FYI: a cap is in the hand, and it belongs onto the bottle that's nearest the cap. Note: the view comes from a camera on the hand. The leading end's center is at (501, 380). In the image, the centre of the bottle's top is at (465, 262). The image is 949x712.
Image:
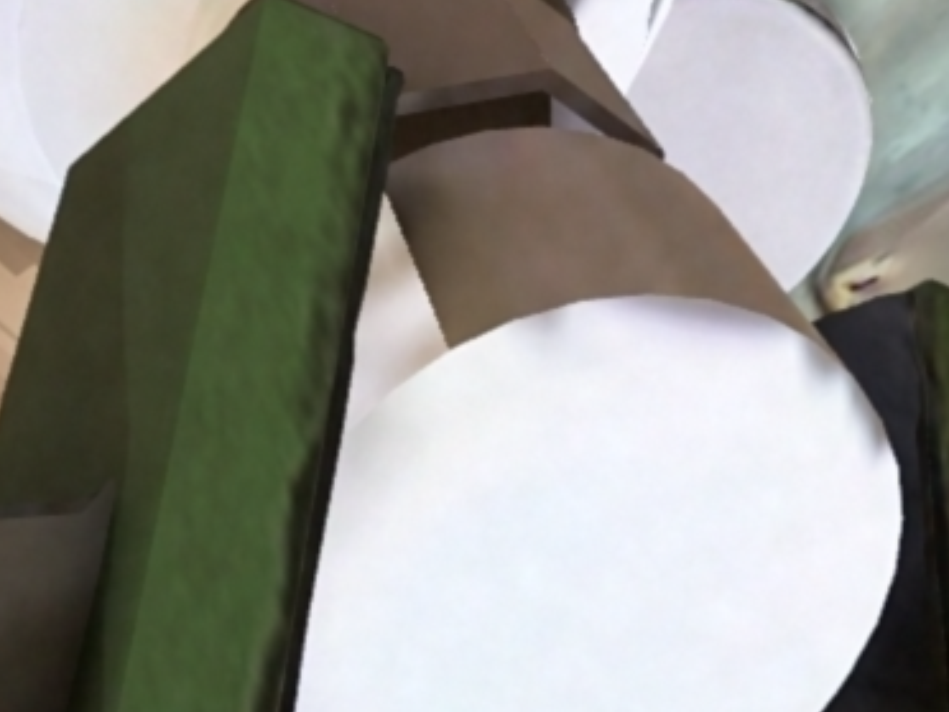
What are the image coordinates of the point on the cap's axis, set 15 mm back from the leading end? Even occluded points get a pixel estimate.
(574, 546)
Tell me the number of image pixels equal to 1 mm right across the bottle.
16.4
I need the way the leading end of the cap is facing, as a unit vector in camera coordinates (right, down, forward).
[-0.26, -0.32, 0.91]
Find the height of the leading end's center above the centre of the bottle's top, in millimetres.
6.2 mm
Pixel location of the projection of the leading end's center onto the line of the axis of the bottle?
(497, 325)
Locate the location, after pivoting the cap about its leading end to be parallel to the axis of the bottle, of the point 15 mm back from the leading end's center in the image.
(591, 570)
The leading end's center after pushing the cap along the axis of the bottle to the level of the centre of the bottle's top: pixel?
(470, 315)
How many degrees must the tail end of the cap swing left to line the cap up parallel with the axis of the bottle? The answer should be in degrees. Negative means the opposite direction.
-1
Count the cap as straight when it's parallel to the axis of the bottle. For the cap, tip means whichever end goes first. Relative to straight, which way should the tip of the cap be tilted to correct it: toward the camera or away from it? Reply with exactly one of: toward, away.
toward
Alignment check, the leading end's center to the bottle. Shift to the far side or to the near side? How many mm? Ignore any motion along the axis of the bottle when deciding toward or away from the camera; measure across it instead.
Near side, 4.0 mm
